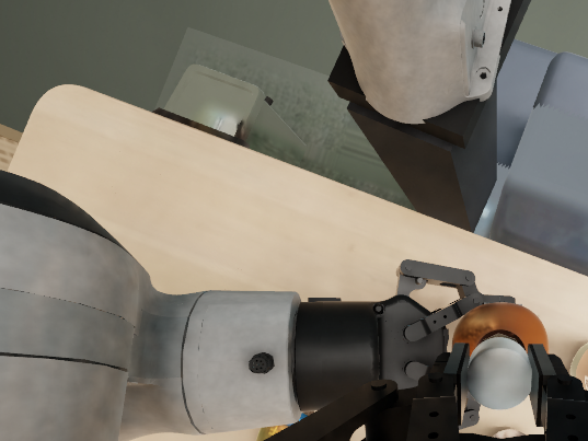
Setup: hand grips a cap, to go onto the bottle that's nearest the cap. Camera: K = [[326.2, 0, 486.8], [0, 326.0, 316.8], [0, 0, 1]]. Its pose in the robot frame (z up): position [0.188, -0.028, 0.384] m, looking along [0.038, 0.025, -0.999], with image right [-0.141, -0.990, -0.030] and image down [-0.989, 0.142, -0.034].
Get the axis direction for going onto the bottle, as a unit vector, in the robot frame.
[0.00, 0.00, -1.00]
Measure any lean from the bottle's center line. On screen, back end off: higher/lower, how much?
Lower, 16°
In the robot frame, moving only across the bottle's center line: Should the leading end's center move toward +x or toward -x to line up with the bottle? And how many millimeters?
3.3 mm +x
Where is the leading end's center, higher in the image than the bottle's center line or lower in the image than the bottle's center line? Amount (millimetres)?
3.4 mm lower
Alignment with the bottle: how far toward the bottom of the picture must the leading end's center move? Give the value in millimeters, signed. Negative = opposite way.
-3.4
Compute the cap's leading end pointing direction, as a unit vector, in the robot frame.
[0.27, -0.03, -0.96]
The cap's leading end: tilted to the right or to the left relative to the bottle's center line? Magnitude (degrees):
1 degree left
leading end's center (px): [499, 365]
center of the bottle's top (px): [499, 357]
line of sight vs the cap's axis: 22 degrees
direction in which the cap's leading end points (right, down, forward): [0.02, -0.24, 0.97]
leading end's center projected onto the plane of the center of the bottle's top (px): [499, 364]
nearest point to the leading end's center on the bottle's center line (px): [499, 358]
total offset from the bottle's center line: 3.4 mm
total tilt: 16 degrees
